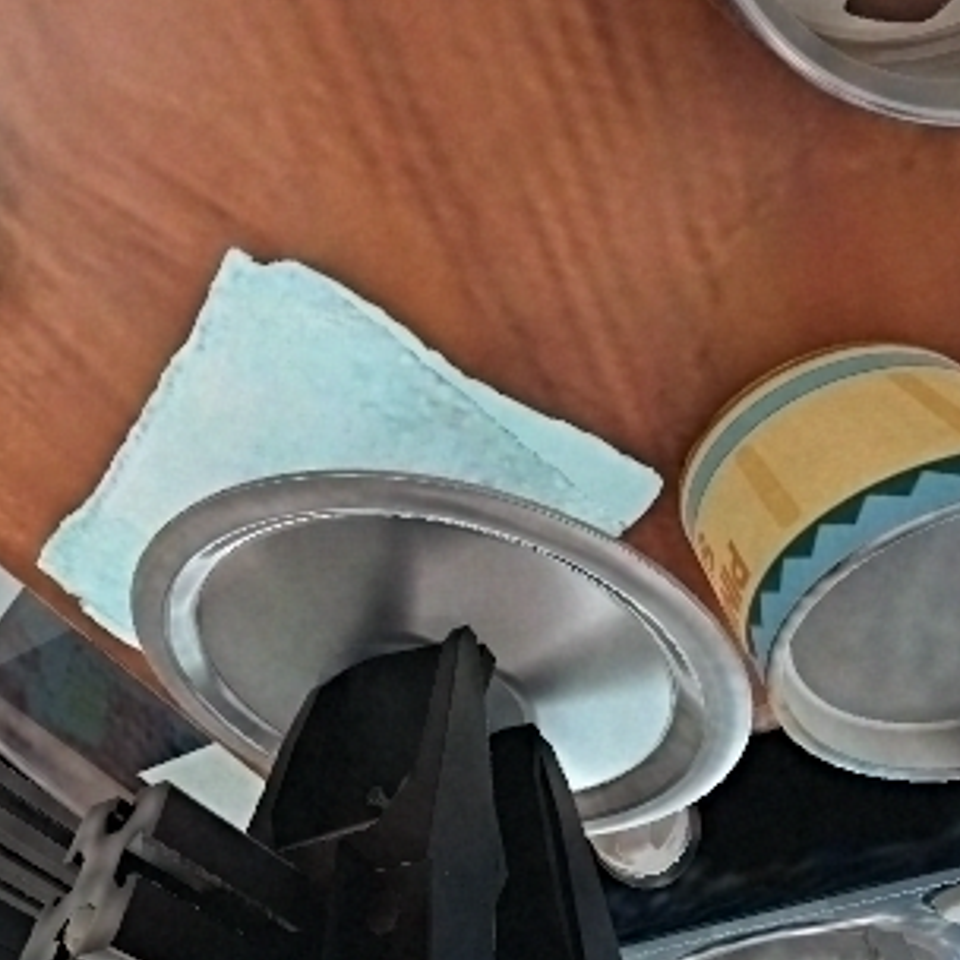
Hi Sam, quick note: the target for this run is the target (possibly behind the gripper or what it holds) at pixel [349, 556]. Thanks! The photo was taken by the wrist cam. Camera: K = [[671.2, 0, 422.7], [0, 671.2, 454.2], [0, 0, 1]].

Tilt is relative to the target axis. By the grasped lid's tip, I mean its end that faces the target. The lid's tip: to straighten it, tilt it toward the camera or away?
Away, by 9°.

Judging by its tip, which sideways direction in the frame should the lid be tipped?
Left

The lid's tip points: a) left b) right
b

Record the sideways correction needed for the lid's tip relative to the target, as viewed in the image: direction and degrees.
Left, 10°

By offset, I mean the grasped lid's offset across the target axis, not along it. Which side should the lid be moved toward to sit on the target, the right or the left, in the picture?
left

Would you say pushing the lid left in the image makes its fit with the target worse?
No

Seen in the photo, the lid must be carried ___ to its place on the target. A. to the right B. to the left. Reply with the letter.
B

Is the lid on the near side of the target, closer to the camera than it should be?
Yes

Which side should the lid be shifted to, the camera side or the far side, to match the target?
The far side, 13.0 mm.

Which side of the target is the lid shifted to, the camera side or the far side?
The camera side, 13.0 mm.
